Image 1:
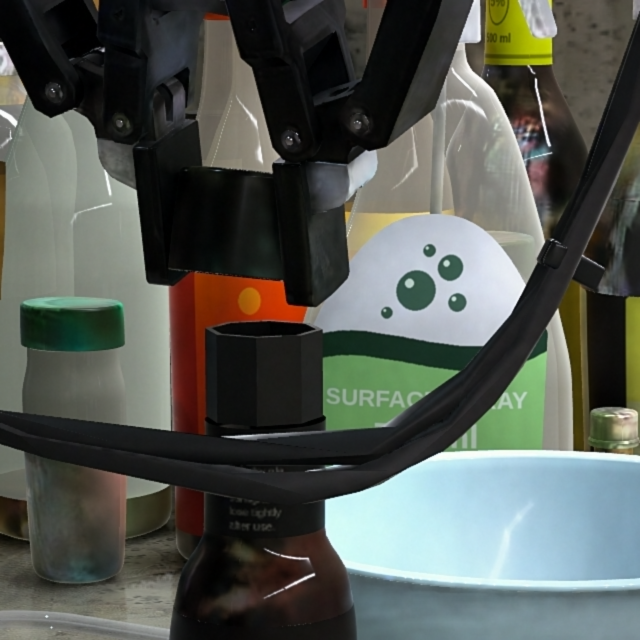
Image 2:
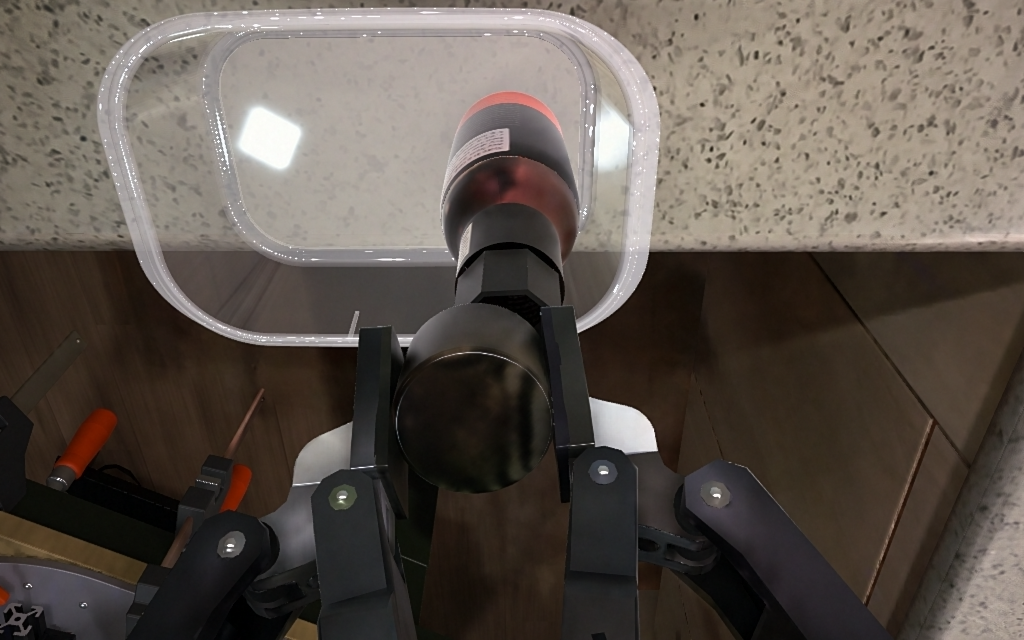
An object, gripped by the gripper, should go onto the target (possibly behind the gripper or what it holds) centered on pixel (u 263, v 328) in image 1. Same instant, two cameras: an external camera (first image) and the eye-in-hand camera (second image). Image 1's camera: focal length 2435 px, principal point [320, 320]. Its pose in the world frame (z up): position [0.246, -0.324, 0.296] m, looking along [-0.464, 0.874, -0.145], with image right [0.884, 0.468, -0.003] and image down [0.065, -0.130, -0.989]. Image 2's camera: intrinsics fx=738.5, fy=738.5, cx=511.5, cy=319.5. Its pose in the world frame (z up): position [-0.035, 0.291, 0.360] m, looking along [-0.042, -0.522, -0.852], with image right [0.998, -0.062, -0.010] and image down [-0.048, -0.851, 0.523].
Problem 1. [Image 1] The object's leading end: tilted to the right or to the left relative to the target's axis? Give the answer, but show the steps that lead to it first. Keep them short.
Leading end at [236, 277]
20 mm back along its center line: [245, 196]
If it were straight, that would be at [236, 196]
The difference has a component of 9.6 px to the right
At about 4.08 px/mm, that's 9.6 / 4.08 = 2.4 mm
Its back end leans asin(2.4 / 20) = 7° that way, so its leading end points to the left
Answer: Left

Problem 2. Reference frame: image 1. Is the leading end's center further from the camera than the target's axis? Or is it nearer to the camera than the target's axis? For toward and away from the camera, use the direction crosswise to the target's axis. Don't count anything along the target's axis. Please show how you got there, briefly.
Image 1: leading end at [236, 277], target at [263, 328]
Image 2: leading end at [477, 371], target at [508, 338]
Let g be the gap along the axis, d the offset away from image 1's camera, and s the offset to the right in image 1
s ≈ -6.6 mm
In image 1 it looks 12.8 mm out along the axis: 0.99 g + 0.15 d = 12.8
In image 2 it looks 8.0 mm out along the axis: 0.54 g - 0.69 d - 0.48 s = 8.0
Solving: g = 12.5 mm, d = 2.8 mm
Answer: Further

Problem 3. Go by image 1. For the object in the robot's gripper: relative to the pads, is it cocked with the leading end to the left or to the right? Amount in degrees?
Right, 1°

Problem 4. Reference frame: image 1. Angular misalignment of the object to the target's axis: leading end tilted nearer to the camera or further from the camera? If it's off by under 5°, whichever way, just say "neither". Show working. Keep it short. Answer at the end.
If it were straight, the object would be seen about 83° from end-on
It's seen about 90° from end-on
Its back end leans 90 - 83 = 7° further from the camera, so its leading end points nearer to the camera
Answer: Nearer

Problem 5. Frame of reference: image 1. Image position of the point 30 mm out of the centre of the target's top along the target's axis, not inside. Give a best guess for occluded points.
[263, 207]

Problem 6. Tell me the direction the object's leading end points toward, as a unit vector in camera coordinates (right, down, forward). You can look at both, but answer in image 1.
[-0.11, 0.99, 0.01]

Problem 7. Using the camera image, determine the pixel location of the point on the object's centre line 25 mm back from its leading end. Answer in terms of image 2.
[474, 425]

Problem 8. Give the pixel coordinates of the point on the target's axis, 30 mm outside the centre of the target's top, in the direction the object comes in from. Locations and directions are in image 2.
[506, 415]

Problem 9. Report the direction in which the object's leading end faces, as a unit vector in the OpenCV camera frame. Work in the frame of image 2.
[-0.02, -0.37, 0.93]

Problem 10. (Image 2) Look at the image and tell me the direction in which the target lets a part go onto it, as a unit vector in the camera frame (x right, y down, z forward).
[0.01, -0.52, 0.85]

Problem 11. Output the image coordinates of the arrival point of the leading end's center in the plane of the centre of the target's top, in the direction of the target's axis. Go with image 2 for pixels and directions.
[479, 341]

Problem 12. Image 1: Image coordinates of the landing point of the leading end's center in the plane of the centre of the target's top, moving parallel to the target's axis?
[237, 327]

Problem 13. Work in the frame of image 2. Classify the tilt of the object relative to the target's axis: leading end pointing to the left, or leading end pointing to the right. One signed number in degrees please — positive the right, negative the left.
-1

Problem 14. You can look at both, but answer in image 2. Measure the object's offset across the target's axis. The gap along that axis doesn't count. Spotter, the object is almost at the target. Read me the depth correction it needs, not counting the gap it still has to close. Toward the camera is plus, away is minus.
+1.6 mm
